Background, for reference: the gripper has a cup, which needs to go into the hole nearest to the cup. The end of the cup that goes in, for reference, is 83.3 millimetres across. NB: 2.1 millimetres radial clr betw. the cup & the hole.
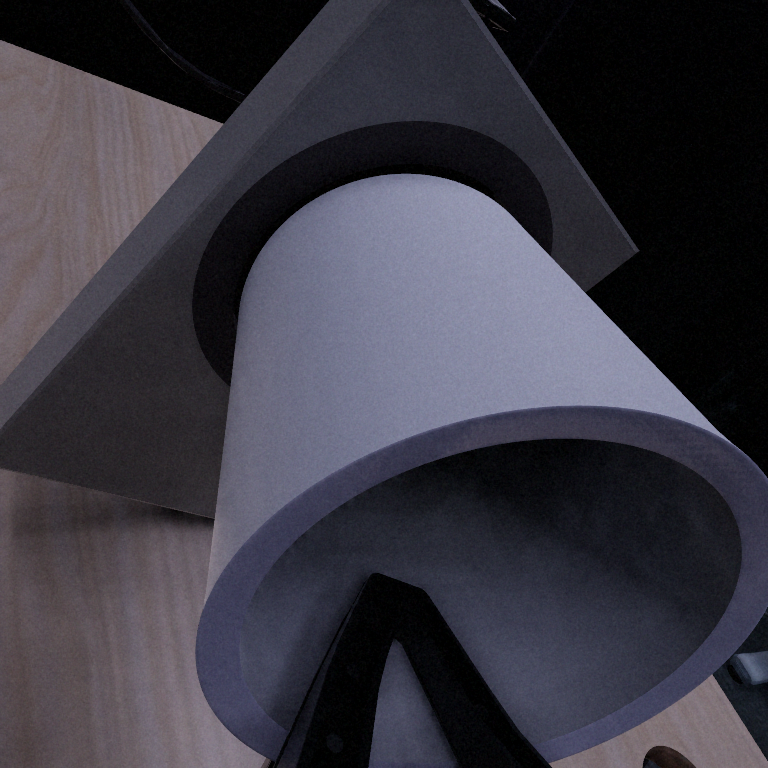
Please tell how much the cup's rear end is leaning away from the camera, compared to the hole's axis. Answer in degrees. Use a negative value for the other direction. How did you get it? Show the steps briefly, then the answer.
If it were straight, the cup would be seen about 48° from end-on
It's seen about 31° from end-on
Its rear end leans 48 - 31 = 17° towards the camera, so its leading end points away from the camera
=> -17
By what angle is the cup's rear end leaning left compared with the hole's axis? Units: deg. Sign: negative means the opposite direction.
3
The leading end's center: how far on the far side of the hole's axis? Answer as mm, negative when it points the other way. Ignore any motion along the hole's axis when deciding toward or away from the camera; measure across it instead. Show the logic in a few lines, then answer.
Leading end at x=396, y=330, hole at x=382, y=300
Gap along the axis ≈ 19.4 mm
Pushed straight in, it lands at x=375, y=284
Its miss has a component of 17.2 px towards the camera
Scale that way ≈ 2.47 px/mm
Offset = 17.2 / 2.47 = 7.0 mm
=> -7.0
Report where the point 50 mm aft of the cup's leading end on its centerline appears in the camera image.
x=435, y=448
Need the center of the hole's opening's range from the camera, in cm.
18.8 cm
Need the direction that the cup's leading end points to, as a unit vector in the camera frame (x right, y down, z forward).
[-0.14, -0.56, 0.82]
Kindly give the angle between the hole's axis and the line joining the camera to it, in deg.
45°
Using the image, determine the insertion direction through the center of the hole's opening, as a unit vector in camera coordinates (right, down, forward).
[-0.30, -0.73, 0.62]
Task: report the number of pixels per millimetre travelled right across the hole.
3.4
